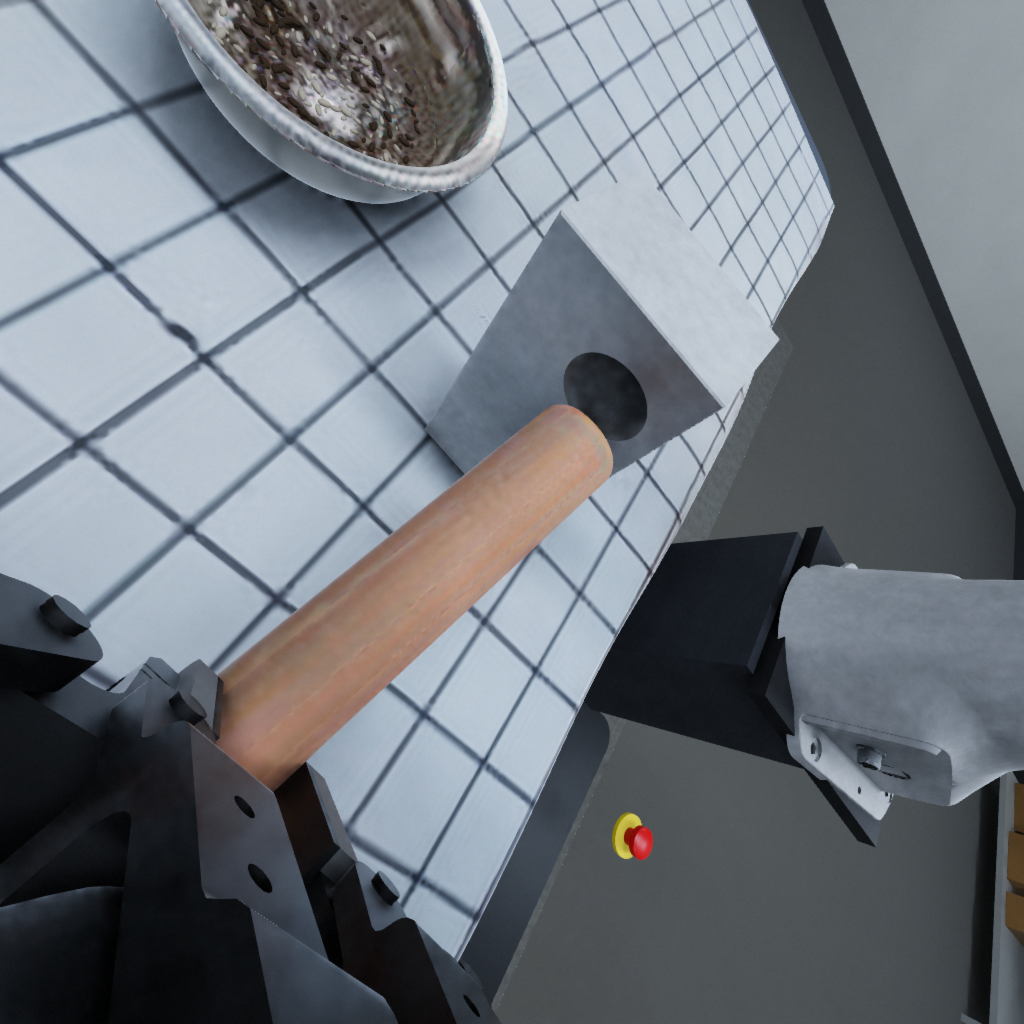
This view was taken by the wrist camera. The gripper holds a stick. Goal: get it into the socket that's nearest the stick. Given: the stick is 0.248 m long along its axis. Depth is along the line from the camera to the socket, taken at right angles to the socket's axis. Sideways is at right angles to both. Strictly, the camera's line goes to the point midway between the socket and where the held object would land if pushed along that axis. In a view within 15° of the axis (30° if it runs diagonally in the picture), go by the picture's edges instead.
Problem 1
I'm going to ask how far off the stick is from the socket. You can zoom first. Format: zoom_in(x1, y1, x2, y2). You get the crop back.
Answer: zoom_in(370, 260, 770, 660)
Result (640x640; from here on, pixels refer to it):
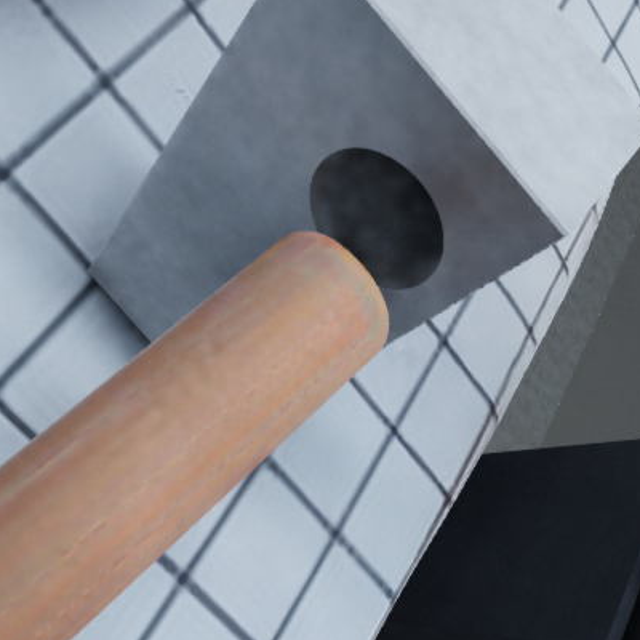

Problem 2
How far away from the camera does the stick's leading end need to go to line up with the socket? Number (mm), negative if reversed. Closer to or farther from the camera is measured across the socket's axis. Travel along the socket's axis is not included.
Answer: -2.4

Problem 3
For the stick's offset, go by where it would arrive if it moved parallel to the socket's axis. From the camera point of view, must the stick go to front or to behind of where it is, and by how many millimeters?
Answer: To front, 2.4 mm

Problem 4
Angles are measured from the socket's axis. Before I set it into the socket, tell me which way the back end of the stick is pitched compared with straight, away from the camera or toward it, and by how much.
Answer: Away from the camera by 11.9°

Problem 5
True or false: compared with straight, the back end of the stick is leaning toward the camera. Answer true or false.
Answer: false
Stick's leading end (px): (340, 286)
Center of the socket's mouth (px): (373, 221)
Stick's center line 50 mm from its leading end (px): (139, 460)
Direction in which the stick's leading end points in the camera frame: [0.71, -0.62, 0.34]
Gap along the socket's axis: 15.3 mm
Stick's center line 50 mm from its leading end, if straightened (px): (163, 455)
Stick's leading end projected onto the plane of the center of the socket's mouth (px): (382, 245)
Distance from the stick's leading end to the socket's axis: 5.1 mm
